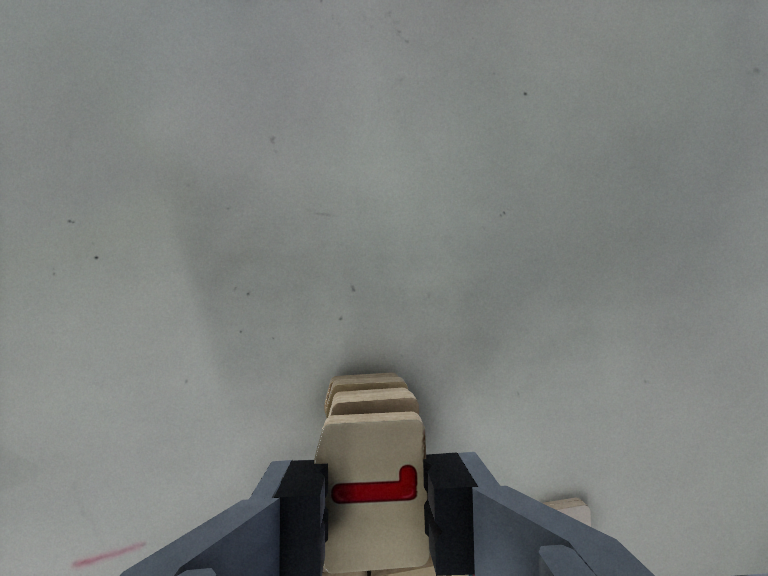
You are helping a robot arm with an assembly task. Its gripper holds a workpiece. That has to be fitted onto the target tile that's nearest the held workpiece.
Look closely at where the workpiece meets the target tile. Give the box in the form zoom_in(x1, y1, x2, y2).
zoom_in(240, 316, 500, 576)
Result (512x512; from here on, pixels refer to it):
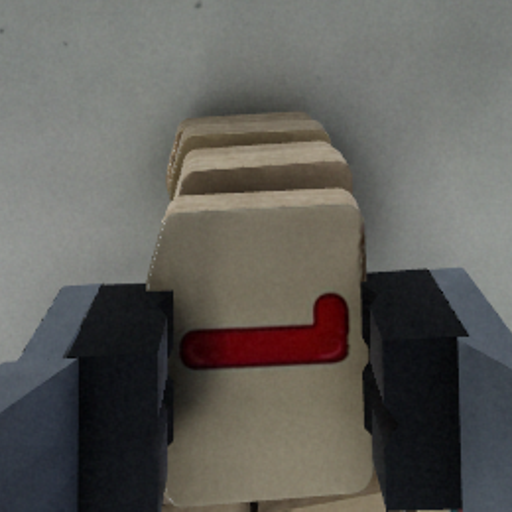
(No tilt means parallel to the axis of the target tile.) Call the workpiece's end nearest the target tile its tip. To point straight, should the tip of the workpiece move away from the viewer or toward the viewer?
toward
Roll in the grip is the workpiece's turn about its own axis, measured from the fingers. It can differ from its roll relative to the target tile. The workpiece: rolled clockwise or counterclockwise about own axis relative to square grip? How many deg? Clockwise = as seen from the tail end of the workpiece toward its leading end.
Counterclockwise, 1 deg
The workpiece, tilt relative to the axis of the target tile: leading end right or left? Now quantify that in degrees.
Right, 4 deg
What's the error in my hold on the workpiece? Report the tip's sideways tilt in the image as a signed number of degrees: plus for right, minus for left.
4°
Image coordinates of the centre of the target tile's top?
[265, 282]
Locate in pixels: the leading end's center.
[258, 325]
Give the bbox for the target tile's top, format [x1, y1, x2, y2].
[170, 160, 358, 406]
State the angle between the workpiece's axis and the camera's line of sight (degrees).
30 deg
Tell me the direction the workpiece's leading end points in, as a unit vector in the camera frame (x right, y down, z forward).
[-0.06, 0.06, 1.00]
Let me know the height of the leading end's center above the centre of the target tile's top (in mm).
8.7 mm
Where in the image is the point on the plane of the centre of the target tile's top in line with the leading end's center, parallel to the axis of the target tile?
[253, 286]
